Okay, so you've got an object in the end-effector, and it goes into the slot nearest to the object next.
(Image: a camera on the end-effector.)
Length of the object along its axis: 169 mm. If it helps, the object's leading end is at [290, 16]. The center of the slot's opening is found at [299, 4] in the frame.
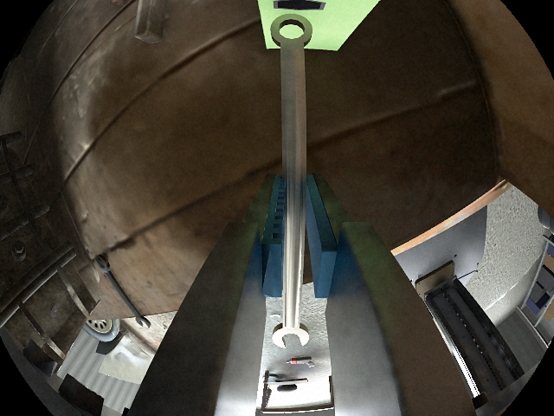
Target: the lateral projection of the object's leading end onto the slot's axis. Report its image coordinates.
[300, 22]
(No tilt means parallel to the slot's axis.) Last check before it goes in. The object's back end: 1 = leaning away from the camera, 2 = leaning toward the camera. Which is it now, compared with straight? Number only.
2
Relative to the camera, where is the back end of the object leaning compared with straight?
Toward the camera
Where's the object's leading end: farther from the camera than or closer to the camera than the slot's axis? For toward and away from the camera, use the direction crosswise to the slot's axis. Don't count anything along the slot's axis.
Closer
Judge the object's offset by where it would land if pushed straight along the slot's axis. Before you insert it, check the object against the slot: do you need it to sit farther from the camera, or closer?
Farther
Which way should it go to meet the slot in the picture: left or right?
Right
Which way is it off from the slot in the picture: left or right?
Left
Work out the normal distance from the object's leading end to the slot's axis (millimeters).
7 mm
